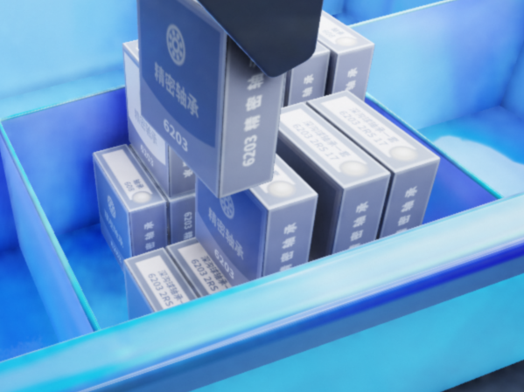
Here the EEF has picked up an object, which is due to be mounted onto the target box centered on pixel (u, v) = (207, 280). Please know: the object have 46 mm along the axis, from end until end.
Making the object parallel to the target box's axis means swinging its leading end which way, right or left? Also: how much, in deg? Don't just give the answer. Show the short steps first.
Leading end at x=201, y=146
30 mm back along its center line: x=205, y=43
If it were straight, that would be at x=202, y=43
The difference has a component of 2.3 px right
At about 4.14 px/mm, that's 2.3 / 4.14 = 0.6 mm
Its upper end leans asin(0.6 / 30) = 1° that way, so its leading end points left
Answer: Right, 1°
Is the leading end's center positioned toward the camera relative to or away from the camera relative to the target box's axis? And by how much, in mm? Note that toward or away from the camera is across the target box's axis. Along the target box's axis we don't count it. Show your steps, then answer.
Leading end at x=201, y=146, target box at x=207, y=280
Gap along the axis ≈ 58.9 mm
Pushed straight on, it lands at x=200, y=296
Its miss has a component of 15.4 px toward the camera
Scale that way ≈ 2.13 px/mm
Offset = 15.4 / 2.13 = 7.2 mm
Answer: Toward, 7.2 mm
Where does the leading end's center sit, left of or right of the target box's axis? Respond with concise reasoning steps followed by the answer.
Leading end at x=201, y=146, target box at x=207, y=280
Gap along the axis ≈ 58.9 mm
Pushed straight on, it lands at x=200, y=296
Its miss has a component of 6.6 px left
Scale that way ≈ 3.03 px/mm
Offset = 6.6 / 3.03 = 2.2 mm
Answer: Left
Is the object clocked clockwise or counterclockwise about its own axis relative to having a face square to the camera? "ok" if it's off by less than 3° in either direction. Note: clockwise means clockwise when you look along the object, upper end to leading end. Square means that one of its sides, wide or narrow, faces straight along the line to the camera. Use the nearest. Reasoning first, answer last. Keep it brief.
Across its leading end, its midline runs from x=175, y=154 to x=227, y=138
Square to the camera, that would run from x=172, y=145 to x=231, y=146
So it's rolled about 30° counterclockwise
Answer: Counterclockwise
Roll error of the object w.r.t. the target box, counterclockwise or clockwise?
Counterclockwise
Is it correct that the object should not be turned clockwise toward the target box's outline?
No
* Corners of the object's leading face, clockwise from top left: x=139, y=115, x=188, y=101, x=273, y=181, x=217, y=200
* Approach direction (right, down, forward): [0.09, 0.74, 0.66]
